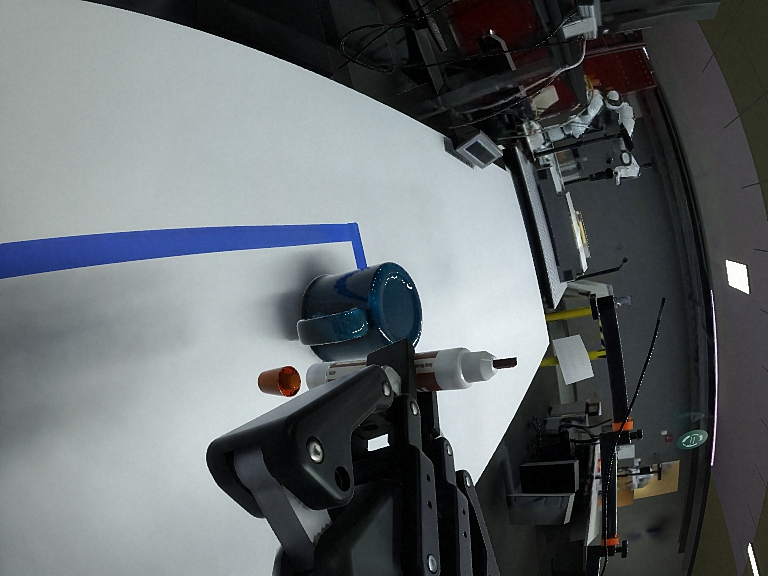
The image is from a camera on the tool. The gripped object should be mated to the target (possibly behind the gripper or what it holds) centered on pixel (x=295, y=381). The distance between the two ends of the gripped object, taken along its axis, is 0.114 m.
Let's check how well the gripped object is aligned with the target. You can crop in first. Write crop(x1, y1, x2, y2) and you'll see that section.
crop(280, 320, 380, 420)
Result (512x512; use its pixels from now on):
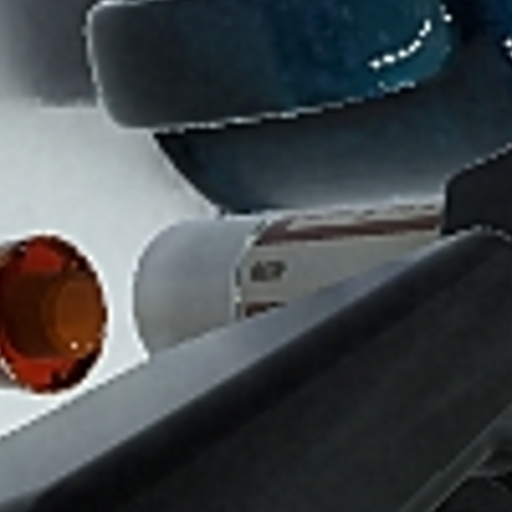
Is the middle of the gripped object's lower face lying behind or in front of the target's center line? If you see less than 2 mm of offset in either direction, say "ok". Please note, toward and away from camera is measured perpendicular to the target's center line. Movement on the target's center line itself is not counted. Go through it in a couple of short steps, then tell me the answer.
Leading end at (194, 302), target at (81, 313)
Gap along the axis ≈ 18.7 mm
Pushed straight on, it lands at (78, 307)
Its miss has a component of 2.5 px toward the viewer
Scale that way ≈ 6.36 px/mm
Offset = 2.5 / 6.36 = 0.4 mm
Answer: ok
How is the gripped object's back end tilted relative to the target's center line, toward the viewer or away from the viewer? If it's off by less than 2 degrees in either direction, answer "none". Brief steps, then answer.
If it were straight, the gripped object would be seen about 46° from end-on
It's seen about 41° from end-on
Its back end leans 46 - 41 = 5° toward the viewer, so its leading end points away from the viewer
Answer: Toward
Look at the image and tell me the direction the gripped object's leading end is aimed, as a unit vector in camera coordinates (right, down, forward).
[-0.77, 0.20, 0.61]
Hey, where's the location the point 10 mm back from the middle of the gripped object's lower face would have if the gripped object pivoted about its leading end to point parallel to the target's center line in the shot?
(262, 298)
